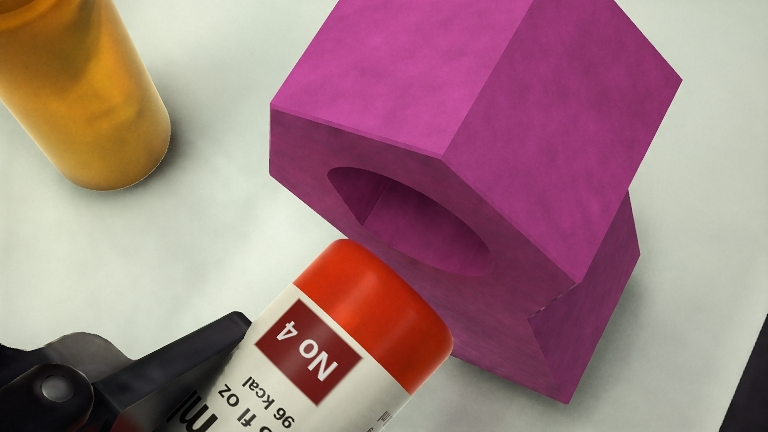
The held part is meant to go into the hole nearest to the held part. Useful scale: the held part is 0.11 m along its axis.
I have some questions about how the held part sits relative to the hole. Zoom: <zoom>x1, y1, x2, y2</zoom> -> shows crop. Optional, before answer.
<zoom>180, 62, 550, 432</zoom>
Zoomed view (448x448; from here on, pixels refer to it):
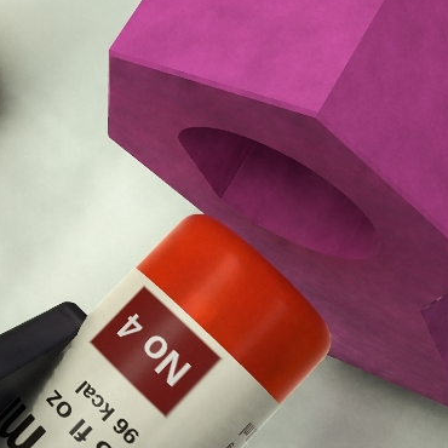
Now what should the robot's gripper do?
Tilt the held part's rear end 13° right and 9° toward the camera, pivoting on its leading end. Shift the held part 5.1 mm left and 8.6 mm toward the camera. Then guide it straight in.
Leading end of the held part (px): [267, 271]
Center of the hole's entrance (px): [276, 195]
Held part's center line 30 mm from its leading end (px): [142, 406]
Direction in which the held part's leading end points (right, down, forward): [0.68, -0.72, 0.15]
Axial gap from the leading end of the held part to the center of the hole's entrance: 9.3 mm
